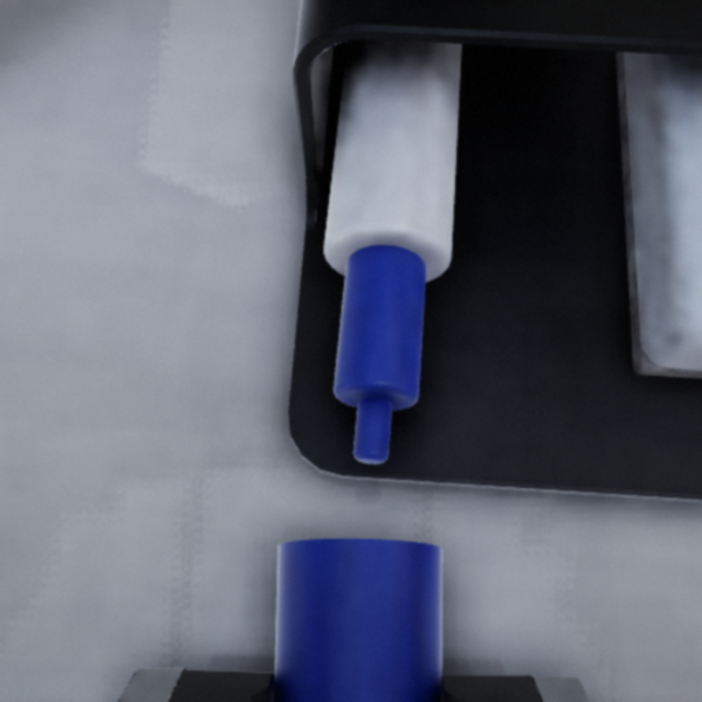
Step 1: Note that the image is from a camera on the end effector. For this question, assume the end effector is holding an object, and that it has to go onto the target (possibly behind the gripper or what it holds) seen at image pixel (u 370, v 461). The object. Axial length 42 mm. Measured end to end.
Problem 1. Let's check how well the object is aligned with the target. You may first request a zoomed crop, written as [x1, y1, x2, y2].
[120, 302, 520, 702]
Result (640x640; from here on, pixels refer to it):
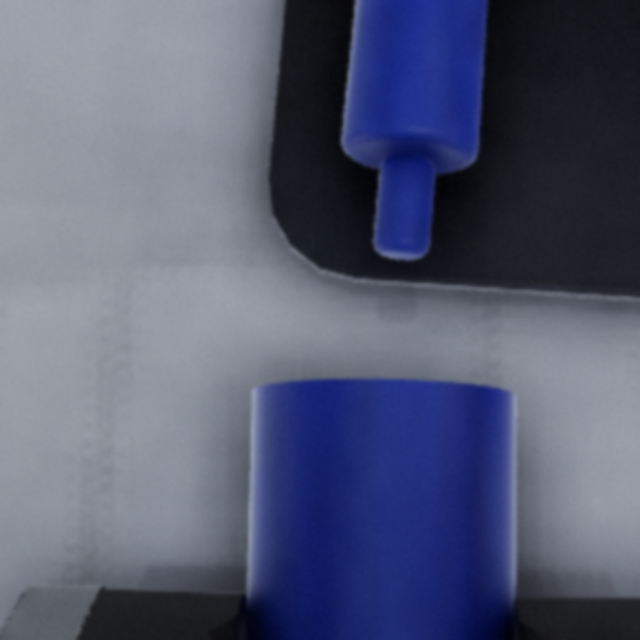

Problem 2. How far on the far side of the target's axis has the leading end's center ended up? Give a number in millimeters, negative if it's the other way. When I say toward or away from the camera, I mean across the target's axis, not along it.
-3.0

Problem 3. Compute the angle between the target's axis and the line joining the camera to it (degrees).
78 deg

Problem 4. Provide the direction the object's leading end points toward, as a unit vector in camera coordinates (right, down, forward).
[0.02, -0.94, 0.35]

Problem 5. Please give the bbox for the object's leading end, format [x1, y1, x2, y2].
[253, 378, 515, 407]

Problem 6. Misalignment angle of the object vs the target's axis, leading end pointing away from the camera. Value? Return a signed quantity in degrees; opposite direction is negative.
1

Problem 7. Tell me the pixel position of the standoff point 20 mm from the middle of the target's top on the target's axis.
(382,528)

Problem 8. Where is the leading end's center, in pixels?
(383,394)

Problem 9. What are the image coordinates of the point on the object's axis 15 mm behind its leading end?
(380,619)

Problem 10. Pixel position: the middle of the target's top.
(400,255)

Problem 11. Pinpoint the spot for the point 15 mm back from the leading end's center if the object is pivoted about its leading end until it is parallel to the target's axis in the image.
(368,618)

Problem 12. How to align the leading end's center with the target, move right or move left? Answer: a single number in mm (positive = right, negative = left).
0.6

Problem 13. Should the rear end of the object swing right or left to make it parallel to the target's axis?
Left

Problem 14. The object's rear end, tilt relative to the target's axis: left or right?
Right
